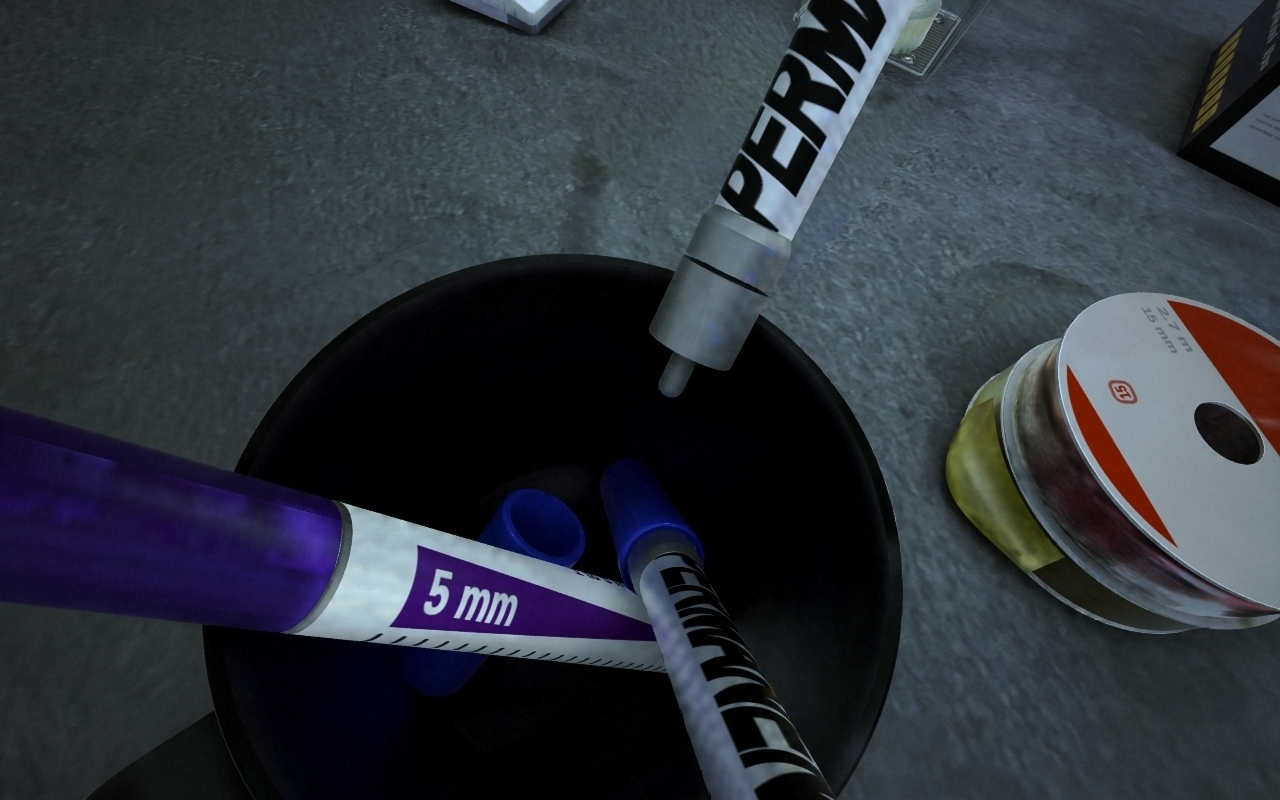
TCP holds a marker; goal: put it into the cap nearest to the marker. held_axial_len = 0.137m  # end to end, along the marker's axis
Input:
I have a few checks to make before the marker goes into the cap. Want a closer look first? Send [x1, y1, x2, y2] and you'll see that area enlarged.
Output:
[190, 20, 970, 800]
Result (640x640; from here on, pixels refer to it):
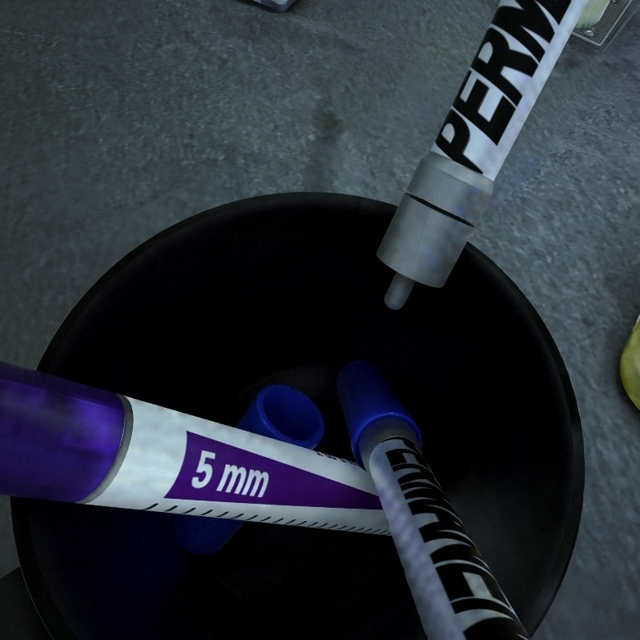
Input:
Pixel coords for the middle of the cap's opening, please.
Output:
(292, 413)
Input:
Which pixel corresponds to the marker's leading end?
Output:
(390, 308)
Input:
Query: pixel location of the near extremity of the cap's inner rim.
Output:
(277, 430)
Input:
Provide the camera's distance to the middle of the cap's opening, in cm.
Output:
10.7 cm
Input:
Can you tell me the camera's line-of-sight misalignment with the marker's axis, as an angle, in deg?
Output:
73°
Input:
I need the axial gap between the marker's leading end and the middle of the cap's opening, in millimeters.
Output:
36 mm
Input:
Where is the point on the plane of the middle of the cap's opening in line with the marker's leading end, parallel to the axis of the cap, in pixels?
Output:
(289, 431)
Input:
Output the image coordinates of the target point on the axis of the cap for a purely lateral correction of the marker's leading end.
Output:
(388, 294)
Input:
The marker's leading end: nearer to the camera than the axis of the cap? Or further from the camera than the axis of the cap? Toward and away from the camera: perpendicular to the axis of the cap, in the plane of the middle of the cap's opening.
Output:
nearer
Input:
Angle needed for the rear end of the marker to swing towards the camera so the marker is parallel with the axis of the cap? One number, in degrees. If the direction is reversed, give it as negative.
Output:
5
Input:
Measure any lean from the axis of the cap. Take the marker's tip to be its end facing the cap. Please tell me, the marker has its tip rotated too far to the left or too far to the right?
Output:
Too far to the right.
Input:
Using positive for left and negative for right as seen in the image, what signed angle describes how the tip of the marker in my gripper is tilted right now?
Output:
-12°
